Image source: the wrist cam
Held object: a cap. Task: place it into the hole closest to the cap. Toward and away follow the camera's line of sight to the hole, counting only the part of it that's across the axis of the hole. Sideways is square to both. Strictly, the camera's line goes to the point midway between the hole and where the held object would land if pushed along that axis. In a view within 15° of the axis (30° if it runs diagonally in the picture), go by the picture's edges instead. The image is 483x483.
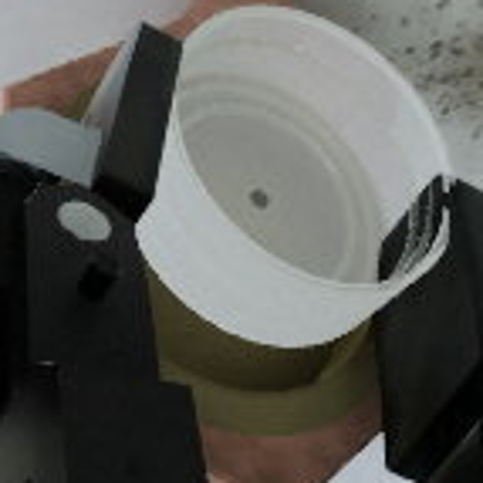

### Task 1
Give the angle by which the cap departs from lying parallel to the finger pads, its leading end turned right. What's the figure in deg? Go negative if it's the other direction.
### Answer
0

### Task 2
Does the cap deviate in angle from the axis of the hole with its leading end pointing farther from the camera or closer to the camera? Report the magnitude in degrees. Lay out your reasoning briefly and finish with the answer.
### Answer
Leading end at [256, 201]
10 mm back along its center line: [289, 166]
If it were straight, that would be at [289, 167]
The difference has a component of 0.3 px farther from the camera
At about 5.28 px/mm, that's 0.3 / 5.28 = 0.1 mm
Its rear end leans asin(0.1 / 10) = 1° that way, so its leading end points closer to the camera
Final answer: closer, 1°

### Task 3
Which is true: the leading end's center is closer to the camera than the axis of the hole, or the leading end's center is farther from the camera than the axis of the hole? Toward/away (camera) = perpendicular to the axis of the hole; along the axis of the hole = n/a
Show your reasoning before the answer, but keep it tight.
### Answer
Leading end at [256, 201], hole at [236, 224]
Gap along the axis ≈ 4.0 mm
Pushed straight in, it lands at [244, 215]
Its miss has a component of 12.4 px farther from the camera
Scale that way ≈ 5.35 px/mm
Offset = 12.4 / 5.35 = 2.3 mm
Final answer: farther

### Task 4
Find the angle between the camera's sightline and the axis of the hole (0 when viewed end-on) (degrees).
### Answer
39°

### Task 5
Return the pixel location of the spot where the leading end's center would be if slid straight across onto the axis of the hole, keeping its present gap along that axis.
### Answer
[248, 210]
